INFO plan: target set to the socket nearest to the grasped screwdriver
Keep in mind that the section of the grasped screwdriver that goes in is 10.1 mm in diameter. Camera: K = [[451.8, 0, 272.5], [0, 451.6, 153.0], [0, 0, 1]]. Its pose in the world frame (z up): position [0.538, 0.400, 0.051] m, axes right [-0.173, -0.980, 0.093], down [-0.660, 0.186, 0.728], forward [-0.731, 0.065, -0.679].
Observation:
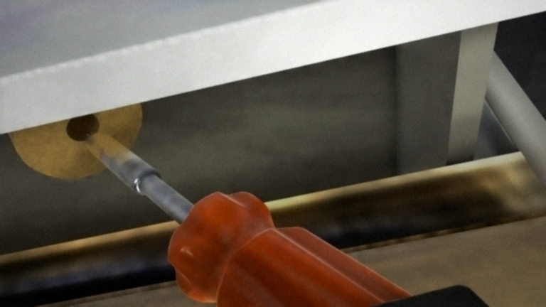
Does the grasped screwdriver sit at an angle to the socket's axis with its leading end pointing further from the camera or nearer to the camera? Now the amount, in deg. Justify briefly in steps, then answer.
Leading end at (88, 134)
50 mm back along its center line: (135, 172)
If it were straight, that would be at (136, 202)
The difference has a component of 22.7 px nearer to the camera
At about 2.02 px/mm, that's 22.7 / 2.02 = 11.2 mm
Its back end leans asin(11.2 / 50) = 13° that way, so its leading end points further from the camera
Final answer: 13° further
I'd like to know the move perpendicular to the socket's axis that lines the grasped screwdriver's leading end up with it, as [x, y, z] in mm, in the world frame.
[0.5, 0.1, 0.1]
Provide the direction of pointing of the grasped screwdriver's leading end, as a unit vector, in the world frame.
[-0.23, 0.60, -0.76]
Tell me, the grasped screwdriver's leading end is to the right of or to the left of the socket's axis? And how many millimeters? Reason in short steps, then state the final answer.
Leading end at (88, 134), socket at (83, 127)
Gap along the axis ≈ 6.1 mm
Pushed straight in, it lands at (84, 127)
Its miss has a component of 0.4 px to the right
Scale that way ≈ 2.39 px/mm
Offset = 0.4 / 2.39 = 0.2 mm
Final answer: 0.2 mm right
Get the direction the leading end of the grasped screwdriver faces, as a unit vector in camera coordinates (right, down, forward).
[-0.62, -0.30, 0.72]
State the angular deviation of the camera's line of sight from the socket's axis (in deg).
35
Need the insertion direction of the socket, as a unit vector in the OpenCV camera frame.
[-0.60, -0.52, 0.61]
